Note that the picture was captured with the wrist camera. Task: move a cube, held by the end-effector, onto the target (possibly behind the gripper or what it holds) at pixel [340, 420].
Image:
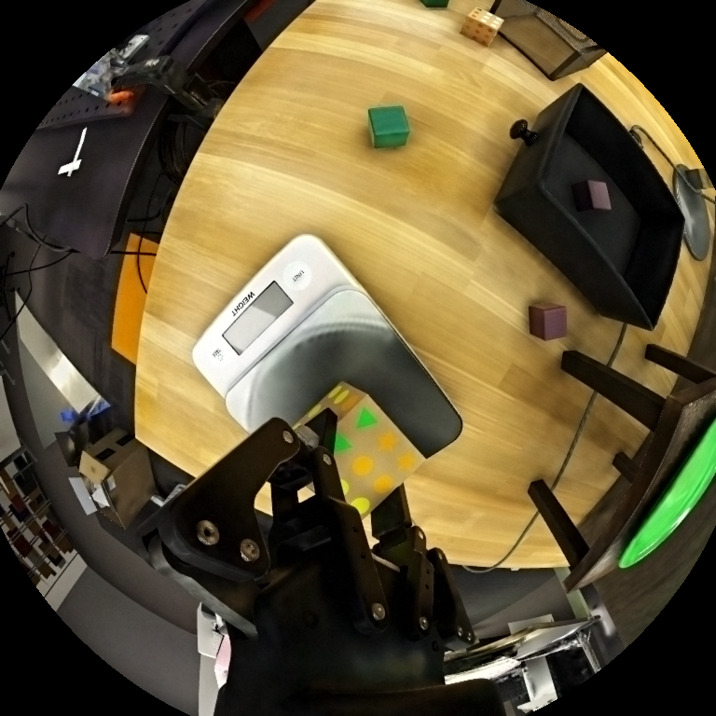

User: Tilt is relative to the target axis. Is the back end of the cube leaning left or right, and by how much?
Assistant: Right, 16°
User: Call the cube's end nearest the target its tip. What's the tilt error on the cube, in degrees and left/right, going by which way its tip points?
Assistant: 16° left
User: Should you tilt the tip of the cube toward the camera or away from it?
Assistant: toward
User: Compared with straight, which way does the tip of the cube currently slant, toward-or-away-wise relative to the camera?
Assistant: Away from the camera
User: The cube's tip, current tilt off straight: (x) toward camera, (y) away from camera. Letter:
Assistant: y
